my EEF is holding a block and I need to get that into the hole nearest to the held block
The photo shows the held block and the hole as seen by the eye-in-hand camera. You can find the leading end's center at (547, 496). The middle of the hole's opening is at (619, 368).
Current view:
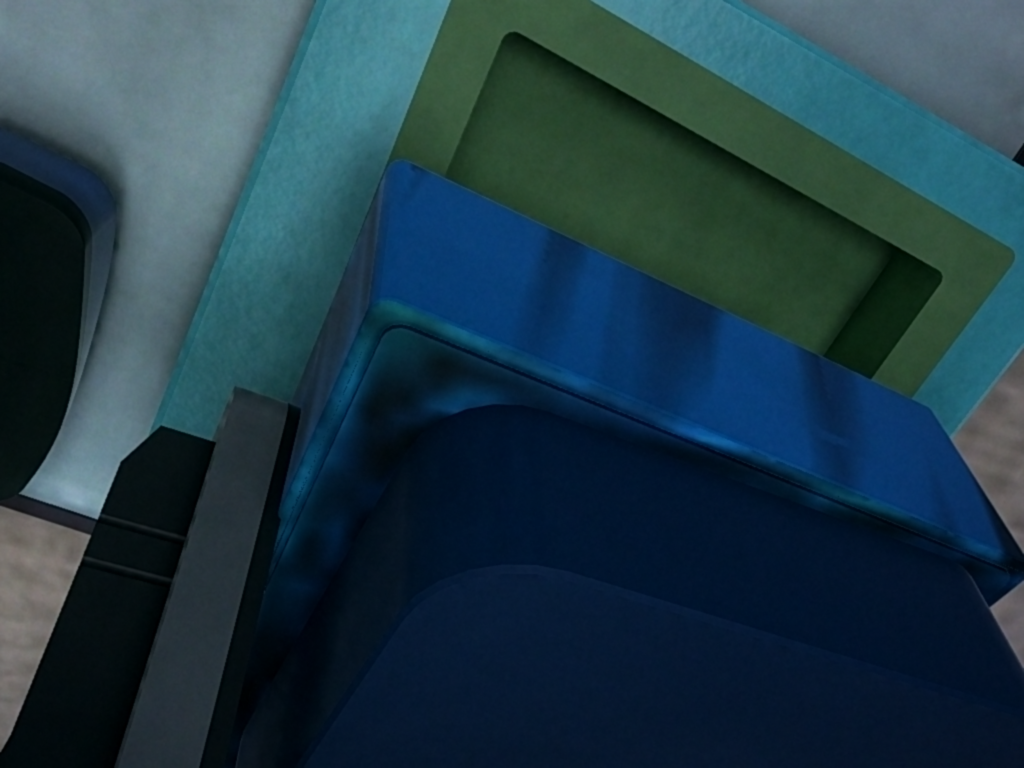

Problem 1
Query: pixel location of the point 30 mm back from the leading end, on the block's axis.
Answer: (572, 722)

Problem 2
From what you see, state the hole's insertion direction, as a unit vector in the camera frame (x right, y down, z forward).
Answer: [-0.07, -0.44, 0.90]

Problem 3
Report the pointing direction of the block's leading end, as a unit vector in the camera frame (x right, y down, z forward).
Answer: [-0.05, -0.62, 0.79]

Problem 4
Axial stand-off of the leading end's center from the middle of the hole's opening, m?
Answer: 0.0276 m

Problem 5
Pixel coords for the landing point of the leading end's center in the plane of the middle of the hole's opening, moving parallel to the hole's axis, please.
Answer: (527, 394)

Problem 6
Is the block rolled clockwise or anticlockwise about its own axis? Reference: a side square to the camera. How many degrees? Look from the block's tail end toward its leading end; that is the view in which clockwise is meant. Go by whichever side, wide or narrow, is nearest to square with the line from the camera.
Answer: Clockwise, 33.5 degrees

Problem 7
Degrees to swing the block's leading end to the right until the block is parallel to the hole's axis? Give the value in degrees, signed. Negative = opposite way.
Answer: -4.4

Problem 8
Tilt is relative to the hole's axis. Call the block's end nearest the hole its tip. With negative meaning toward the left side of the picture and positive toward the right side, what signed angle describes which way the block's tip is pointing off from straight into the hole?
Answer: +4.4°

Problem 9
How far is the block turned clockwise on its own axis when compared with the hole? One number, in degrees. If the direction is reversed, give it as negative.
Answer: -0.1

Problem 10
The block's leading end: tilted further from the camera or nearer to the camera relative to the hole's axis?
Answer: Nearer

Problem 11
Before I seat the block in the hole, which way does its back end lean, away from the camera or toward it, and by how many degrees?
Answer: Away from the camera, by 11.4 degrees.

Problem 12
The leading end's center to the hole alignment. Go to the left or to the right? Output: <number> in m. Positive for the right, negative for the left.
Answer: 0.0140

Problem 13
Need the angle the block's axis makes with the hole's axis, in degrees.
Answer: 12.2 degrees
